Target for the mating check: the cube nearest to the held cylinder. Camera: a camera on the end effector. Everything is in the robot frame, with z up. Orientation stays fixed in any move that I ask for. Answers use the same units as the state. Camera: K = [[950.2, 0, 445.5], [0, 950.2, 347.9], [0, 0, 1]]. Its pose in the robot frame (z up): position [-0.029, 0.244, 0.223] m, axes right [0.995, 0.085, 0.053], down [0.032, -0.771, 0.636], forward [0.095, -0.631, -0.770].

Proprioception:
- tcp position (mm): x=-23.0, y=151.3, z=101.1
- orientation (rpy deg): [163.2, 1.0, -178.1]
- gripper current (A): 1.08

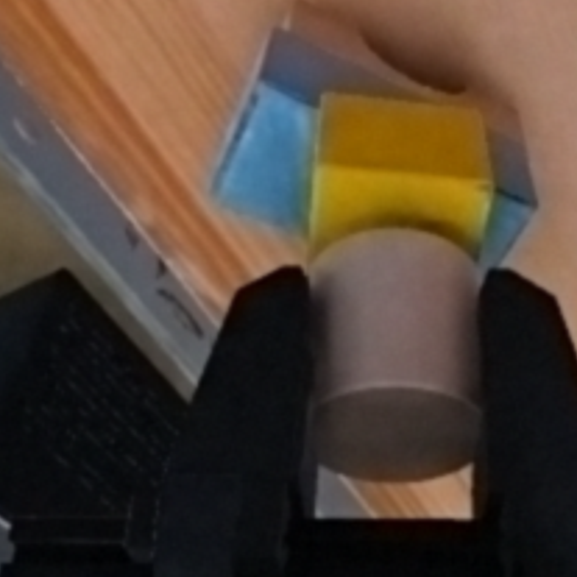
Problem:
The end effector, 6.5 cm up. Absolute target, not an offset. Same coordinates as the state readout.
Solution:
x=-23.0, y=151.3, z=166.1
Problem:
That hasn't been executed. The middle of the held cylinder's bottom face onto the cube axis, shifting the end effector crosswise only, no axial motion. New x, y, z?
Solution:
x=-22.8, y=154.5, z=101.1
